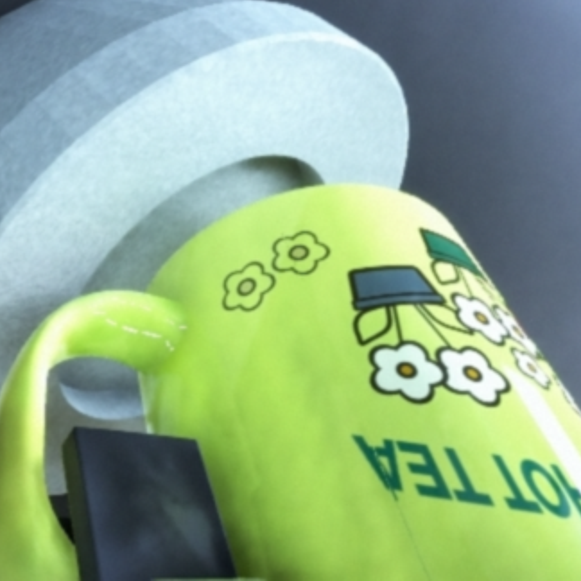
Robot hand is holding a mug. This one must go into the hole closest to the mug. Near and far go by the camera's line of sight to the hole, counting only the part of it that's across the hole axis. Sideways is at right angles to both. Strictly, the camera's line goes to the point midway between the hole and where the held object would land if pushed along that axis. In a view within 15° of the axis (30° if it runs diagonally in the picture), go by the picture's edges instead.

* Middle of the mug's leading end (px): [299, 313]
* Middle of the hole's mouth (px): [204, 297]
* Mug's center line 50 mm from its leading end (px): [372, 498]
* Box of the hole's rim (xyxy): [58, 155, 329, 419]
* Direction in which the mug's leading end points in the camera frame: [-0.18, -0.67, 0.72]
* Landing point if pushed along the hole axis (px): [244, 261]

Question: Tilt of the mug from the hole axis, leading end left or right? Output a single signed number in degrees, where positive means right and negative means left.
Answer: +19.8

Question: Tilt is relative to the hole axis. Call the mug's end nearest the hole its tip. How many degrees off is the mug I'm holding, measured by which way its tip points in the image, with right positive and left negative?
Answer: 19.8°

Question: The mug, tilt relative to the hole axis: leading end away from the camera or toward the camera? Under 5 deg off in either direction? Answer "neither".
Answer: Away

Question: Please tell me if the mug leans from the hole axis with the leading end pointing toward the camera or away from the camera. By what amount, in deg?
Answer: Away, 16.1 deg

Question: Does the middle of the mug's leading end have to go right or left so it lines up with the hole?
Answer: Left

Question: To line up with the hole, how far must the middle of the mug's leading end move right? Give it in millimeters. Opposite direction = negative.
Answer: -14.2
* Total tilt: 25.3 deg
